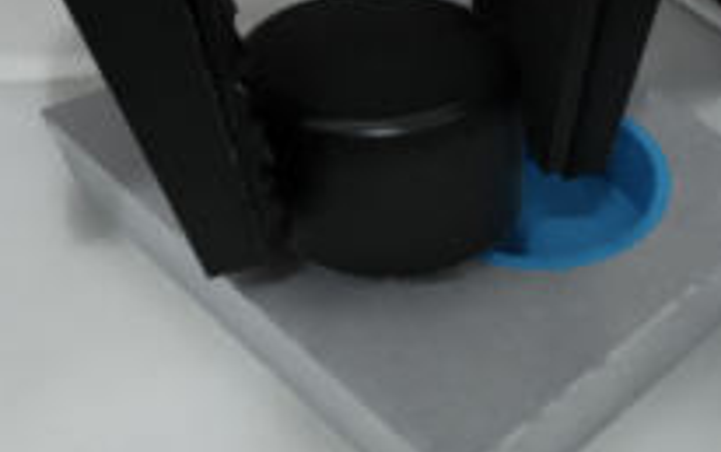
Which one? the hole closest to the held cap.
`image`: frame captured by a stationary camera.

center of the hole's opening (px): (539, 171)
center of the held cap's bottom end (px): (402, 195)
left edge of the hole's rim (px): (414, 175)
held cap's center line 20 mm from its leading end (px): (381, 73)
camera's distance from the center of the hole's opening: 14.3 cm
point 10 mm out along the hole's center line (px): (539, 120)
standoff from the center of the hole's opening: 2.9 mm
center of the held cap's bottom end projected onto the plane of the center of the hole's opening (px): (404, 210)
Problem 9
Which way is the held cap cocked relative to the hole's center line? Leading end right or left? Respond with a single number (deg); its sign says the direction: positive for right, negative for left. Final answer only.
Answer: 1
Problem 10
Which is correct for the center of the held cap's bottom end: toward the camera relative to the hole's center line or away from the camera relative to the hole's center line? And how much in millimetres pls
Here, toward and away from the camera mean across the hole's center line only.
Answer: toward, 7.4 mm
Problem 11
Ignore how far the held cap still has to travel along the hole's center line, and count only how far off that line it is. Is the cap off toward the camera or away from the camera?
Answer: toward the camera
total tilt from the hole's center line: 3 degrees
